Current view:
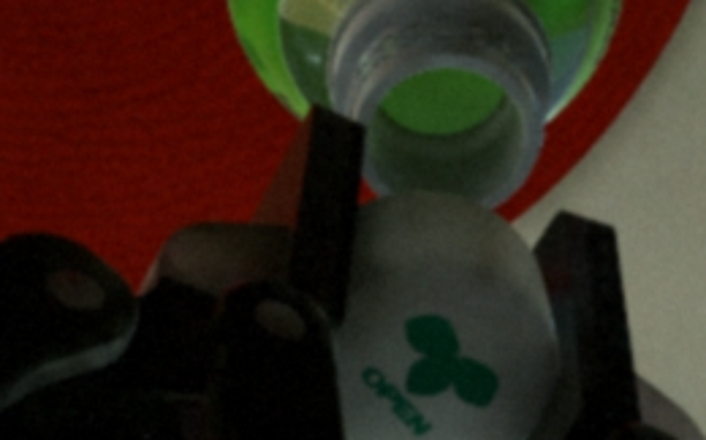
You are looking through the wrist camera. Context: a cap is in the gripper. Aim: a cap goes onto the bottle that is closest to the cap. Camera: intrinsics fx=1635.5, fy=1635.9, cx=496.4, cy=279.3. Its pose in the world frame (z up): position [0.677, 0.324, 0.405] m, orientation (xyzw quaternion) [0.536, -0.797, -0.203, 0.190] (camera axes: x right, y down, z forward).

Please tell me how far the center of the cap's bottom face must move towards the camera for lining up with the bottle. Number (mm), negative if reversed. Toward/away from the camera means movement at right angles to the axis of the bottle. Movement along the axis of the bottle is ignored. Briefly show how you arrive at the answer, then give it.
Leading end at (417, 301), bottle at (447, 139)
Gap along the axis ≈ 33.5 mm
Pushed straight on, it lands at (406, 167)
Its miss has a component of 24.1 px further from the camera
Scale that way ≈ 6.62 px/mm
Offset = 24.1 / 6.62 = 3.6 mm
Answer: 3.6

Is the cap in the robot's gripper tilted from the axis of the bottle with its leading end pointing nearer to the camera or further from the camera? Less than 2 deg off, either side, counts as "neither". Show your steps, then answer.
If it were straight, the cap would be seen about 33° from end-on
It's seen about 30° from end-on
Its tail end leans 33 - 30 = 3° nearer to the camera, so its leading end points further from the camera
Answer: further

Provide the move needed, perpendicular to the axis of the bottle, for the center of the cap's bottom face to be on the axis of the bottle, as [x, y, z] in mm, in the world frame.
[1.8, -6.7, 0.0]

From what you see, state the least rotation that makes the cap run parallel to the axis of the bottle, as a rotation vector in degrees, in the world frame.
[-2, -2, 0]

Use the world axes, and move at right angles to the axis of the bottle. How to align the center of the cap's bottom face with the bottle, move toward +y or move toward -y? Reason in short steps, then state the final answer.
Move to the right ≈ 5.9 mm, along [-0.29, -0.96, 0.00]
Move further from the camera ≈ -3.6 mm, along [-0.96, 0.29, 0.00]
y: 5.9 × -0.96 + -3.6 × 0.29 = -6.7 mm
Answer: -y
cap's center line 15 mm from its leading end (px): (425, 368)
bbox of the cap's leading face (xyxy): [289, 186, 543, 407]
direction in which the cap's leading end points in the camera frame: [-0.10, -0.48, 0.87]
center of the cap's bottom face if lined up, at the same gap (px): (464, 269)
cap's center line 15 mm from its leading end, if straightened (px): (423, 374)
